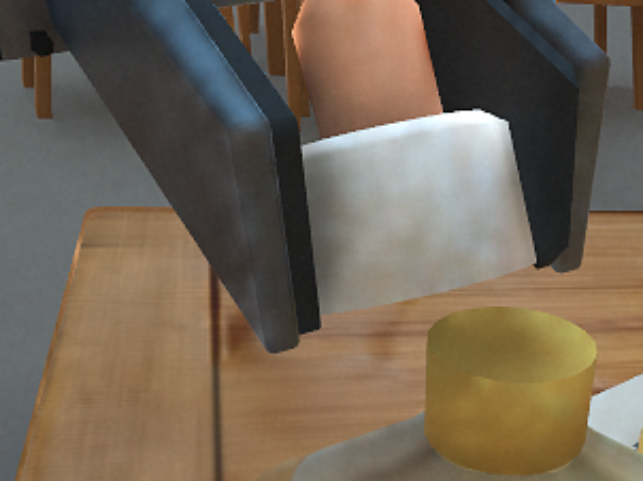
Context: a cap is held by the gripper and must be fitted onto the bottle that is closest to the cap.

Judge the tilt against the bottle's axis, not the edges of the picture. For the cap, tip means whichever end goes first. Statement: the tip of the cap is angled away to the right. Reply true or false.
true
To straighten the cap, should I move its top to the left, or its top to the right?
Top to the right
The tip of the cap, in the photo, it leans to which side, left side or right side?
right
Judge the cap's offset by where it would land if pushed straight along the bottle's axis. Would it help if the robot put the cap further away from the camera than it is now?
Yes
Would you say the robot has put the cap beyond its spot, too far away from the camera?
No
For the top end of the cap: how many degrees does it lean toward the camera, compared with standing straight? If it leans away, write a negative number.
-17.3°
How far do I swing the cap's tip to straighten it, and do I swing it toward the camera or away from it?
17.3°, away from the camera
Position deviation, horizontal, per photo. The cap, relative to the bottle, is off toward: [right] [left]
Left
